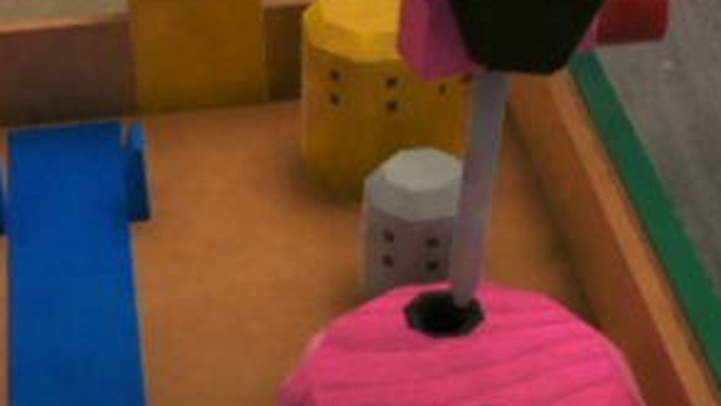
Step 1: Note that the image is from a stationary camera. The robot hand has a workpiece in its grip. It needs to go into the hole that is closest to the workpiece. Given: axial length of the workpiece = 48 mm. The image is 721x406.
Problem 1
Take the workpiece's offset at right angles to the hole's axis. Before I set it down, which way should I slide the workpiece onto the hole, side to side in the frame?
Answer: Left
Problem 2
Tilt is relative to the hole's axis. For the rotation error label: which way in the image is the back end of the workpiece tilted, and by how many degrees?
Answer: Right, 5°
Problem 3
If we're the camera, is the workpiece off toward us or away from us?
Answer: away from us
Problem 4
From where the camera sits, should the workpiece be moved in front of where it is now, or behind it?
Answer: in front
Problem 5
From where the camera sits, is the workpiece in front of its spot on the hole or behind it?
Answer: behind
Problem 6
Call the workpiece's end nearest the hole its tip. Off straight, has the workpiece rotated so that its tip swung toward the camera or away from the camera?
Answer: Away from the camera
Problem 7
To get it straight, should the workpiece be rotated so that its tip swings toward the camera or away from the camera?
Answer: Toward the camera
